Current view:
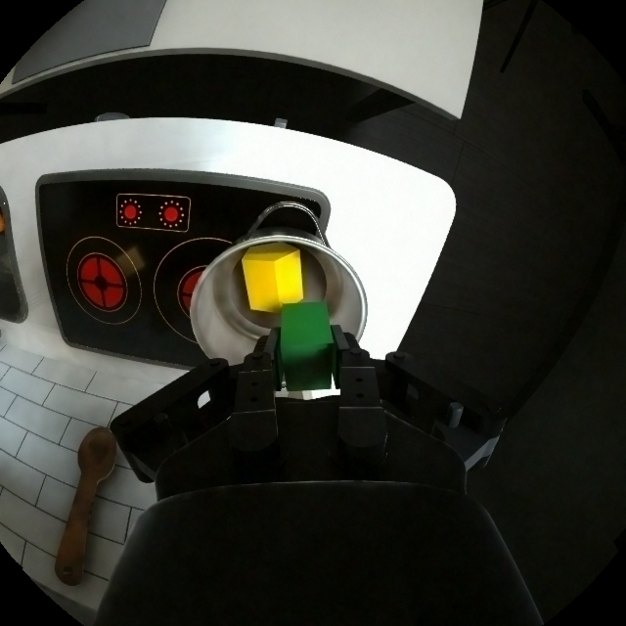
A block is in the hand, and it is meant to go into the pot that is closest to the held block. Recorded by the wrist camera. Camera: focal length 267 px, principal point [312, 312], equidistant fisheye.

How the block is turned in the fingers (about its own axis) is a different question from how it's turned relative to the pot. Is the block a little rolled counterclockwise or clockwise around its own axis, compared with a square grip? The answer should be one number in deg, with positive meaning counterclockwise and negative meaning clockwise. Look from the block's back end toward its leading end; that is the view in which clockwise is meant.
0
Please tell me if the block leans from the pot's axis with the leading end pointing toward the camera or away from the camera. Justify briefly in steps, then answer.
If it were straight, the block would be seen about 36° from end-on
It's seen about 39° from end-on
Its back end leans 39 - 36 = 3° away from the camera, so its leading end points toward the camera
Answer: toward
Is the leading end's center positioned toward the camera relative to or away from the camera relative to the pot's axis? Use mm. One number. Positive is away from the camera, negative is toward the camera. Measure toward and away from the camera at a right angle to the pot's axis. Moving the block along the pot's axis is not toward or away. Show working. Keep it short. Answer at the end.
Leading end at [305, 326], pot at [279, 324]
Gap along the axis ≈ 7.2 mm
Pushed straight in, it lands at [304, 320]
Its miss has a component of 1.4 px toward the camera
Scale that way ≈ 1.23 px/mm
Offset = 1.4 / 1.23 = 1.1 mm
Answer: -1.1
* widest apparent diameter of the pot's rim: 169 px
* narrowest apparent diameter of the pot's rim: 142 px
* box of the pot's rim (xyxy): [194, 240, 363, 383]
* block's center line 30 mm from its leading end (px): [307, 360]
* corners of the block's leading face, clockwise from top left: [282, 303], [325, 301], [325, 346], [287, 348]
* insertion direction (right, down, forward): [-0.13, -0.54, 0.84]
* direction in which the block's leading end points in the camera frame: [-0.06, -0.59, 0.80]
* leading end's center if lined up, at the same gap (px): [279, 330]
